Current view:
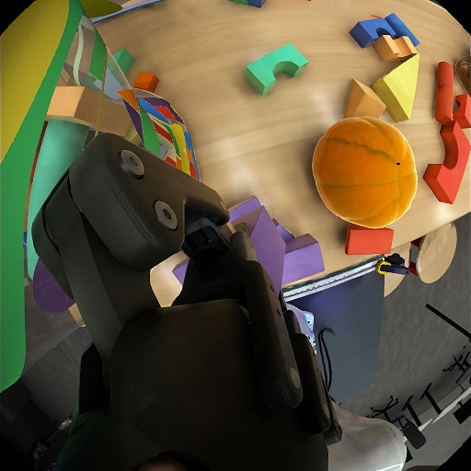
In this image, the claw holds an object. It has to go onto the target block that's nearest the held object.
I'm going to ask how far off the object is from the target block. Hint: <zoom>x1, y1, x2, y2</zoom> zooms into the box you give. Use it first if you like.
<zoom>150, 160, 300, 310</zoom>
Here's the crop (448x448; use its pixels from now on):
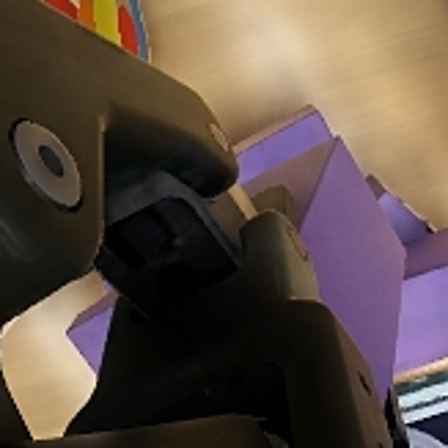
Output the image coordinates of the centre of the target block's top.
[258, 195]
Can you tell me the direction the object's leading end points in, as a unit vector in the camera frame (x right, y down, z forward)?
[0.25, -0.43, 0.87]
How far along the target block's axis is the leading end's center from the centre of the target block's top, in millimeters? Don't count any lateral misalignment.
Hard to tell when looking along the axis: about 75 to 101 mm. A look from the side would help.
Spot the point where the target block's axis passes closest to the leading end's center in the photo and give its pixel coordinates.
[256, 258]
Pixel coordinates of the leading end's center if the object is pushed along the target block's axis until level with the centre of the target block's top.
[256, 188]
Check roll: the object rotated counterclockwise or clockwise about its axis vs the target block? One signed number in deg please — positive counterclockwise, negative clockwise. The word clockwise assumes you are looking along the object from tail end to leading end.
1.8
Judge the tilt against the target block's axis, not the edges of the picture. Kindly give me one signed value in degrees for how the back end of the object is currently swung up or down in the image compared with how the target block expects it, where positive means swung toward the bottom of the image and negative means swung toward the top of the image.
+11.3°
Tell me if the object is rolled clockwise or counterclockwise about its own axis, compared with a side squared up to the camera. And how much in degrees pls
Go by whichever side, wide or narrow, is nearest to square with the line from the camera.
Clockwise, 32.5 deg
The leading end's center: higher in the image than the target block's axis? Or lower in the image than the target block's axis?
Higher
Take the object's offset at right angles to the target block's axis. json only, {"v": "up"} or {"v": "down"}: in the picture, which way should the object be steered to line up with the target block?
{"v": "down"}
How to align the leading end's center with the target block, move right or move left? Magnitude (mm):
Right, 0.6 mm
